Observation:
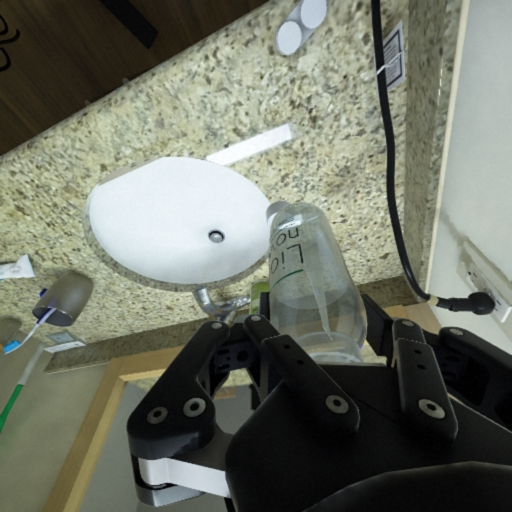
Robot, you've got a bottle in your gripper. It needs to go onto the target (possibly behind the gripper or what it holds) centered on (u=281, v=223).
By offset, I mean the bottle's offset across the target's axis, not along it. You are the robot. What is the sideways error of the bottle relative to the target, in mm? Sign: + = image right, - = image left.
+17 mm

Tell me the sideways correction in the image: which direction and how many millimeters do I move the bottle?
Left, 17 mm

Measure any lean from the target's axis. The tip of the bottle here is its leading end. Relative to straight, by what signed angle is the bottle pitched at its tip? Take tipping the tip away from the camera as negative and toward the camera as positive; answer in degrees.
-6°

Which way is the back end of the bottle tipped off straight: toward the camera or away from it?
The back end is tipped toward the camera.

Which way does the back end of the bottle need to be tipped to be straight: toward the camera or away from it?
The back end needs to be tipped away from the camera.

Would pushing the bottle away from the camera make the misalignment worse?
No

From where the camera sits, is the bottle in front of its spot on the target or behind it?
in front
